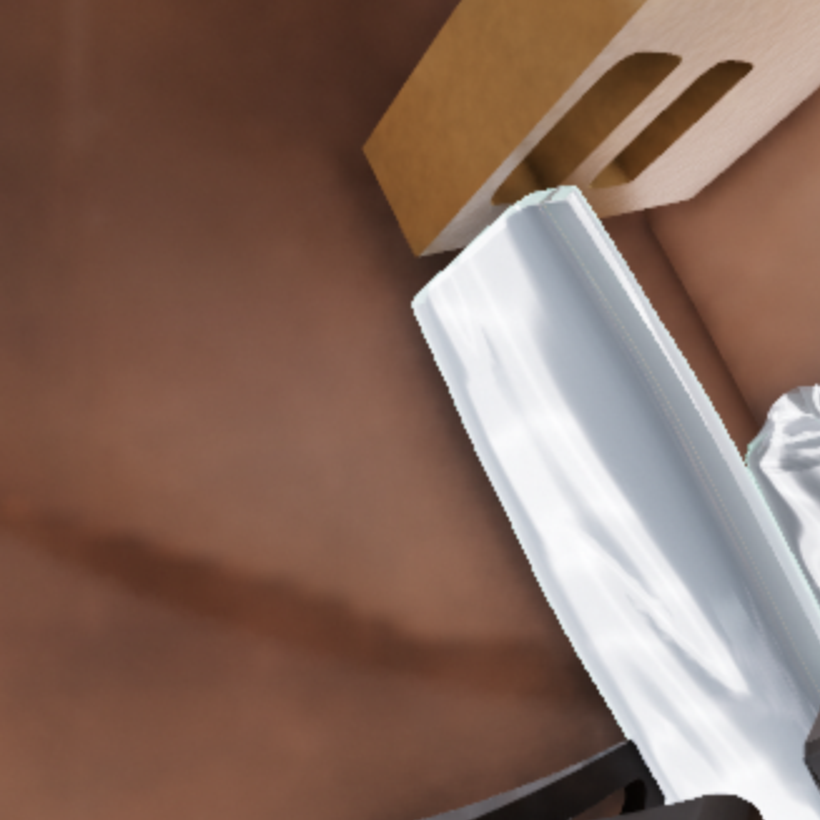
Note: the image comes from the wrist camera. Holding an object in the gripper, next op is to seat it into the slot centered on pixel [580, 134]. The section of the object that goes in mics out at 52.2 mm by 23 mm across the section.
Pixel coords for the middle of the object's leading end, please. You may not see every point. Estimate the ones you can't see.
[486, 248]

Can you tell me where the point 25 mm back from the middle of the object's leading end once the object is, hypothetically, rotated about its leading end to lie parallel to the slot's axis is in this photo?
[534, 338]

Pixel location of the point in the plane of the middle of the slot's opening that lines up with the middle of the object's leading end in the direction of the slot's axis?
[476, 229]

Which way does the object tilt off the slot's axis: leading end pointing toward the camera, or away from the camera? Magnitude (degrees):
toward, 2°

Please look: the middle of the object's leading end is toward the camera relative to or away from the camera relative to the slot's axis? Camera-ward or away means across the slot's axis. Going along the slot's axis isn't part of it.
away

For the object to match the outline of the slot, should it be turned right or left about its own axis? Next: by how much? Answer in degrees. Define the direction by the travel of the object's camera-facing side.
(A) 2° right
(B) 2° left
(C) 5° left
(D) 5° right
C

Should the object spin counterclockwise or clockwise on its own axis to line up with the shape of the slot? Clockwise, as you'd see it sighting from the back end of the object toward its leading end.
counterclockwise
